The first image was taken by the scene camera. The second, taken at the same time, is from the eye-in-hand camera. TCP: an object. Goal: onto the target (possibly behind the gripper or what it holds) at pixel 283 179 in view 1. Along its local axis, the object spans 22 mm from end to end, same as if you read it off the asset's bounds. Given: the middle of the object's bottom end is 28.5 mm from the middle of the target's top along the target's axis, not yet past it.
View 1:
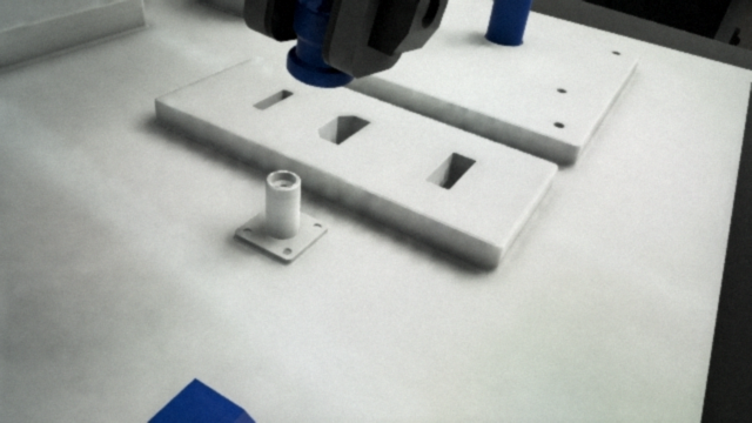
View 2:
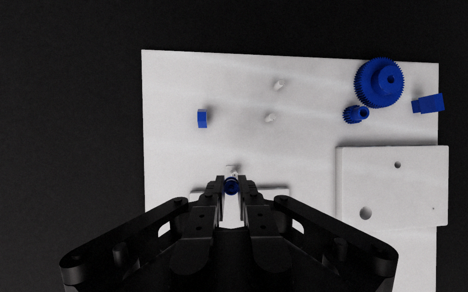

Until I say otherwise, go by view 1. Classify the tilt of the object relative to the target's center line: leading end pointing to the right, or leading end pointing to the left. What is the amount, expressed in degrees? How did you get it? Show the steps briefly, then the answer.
Leading end at [320, 71]
10 mm back along its center line: [326, 26]
If it were straight, that would be at [323, 24]
The difference has a component of 3.8 px to the right
At about 5.09 px/mm, that's 3.8 / 5.09 = 0.7 mm
Its tail end leans asin(0.7 / 10) = 4° that way, so its leading end points to the left
So: left, 4°
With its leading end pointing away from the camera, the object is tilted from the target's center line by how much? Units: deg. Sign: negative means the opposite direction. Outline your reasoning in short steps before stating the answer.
If it were straight, the object would be seen about 67° from end-on
It's seen about 63° from end-on
Its tail end leans 67 - 63 = 4° nearer to the camera, so its leading end points further from the camera
So: 4
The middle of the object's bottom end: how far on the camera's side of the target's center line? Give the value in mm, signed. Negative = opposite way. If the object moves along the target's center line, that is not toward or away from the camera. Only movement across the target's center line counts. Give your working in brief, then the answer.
View 1: leading end at [320, 71], target at [283, 179]
View 2: leading end at [231, 184], target at [234, 175]
Let g be the gap along the axis, d the offset away from view 1's camera, and s the offset to the right in view 1
s ≈ 7.3 mm
In view 1 it looks 22.5 mm out along the axis: 0.83 g + 0.55 d - 0.02 s = 22.5
In view 2 it looks 4.7 mm out along the axis: 0.22 g + 0.97 d + 0.05 s = 4.7
Solving: g = 28.6 mm, d = -2.0 mm
So: 2.0
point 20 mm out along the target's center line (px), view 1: [284, 102]
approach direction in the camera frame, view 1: [-0.11, 0.80, 0.59]
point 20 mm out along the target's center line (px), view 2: [237, 179]
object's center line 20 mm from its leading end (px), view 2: [231, 189]
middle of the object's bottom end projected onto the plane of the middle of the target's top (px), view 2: [228, 177]
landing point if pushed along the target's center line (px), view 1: [314, 185]
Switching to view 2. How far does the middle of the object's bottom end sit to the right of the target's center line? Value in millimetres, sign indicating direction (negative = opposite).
-7.0
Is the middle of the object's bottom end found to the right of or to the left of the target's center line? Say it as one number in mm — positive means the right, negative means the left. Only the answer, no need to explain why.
-7.0
